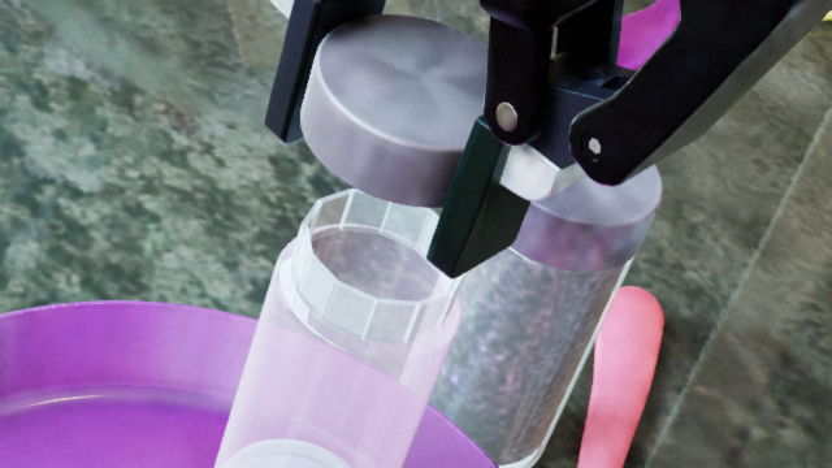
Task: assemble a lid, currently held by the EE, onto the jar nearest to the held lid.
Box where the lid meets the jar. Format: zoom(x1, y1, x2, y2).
zoom(160, 0, 560, 400)
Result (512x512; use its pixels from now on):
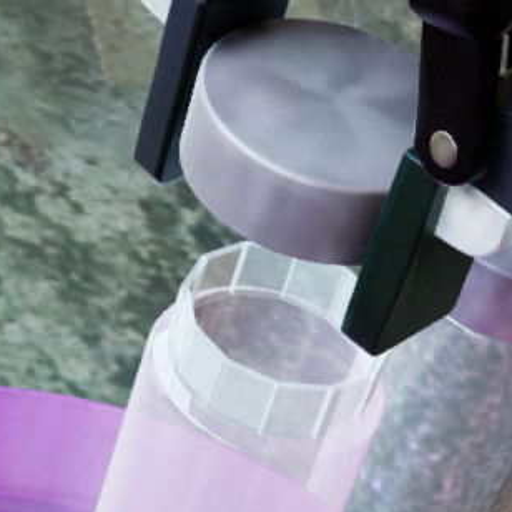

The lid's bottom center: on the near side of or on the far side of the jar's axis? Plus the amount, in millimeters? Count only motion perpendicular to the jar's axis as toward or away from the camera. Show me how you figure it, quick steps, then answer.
Bottom at [312, 174], jar at [288, 313]
Gap along the axis ≈ 33.2 mm
Pushed straight on, it lands at [260, 326]
Its miss has a component of 21.5 px to the near side
Scale that way ≈ 3.86 px/mm
Offset = 21.5 / 3.86 = 5.6 mm
So: Near side, 5.6 mm

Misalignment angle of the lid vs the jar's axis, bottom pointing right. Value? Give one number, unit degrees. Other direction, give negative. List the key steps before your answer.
Bottom at [312, 174]
10 mm back along its center line: [327, 125]
If it were straight, that would be at [329, 125]
The difference has a component of 1.4 px left
At about 6.45 px/mm, that's 1.4 / 6.45 = 0.2 mm
Its rear end leans asin(0.2 / 10) = 1° that way, so its bottom points right
So: 1

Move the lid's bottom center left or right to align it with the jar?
Right
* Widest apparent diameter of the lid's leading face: 271 px
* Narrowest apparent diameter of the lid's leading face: 164 px
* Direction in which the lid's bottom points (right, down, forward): [-0.24, 0.73, 0.64]
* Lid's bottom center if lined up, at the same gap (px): [341, 162]
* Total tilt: 1°
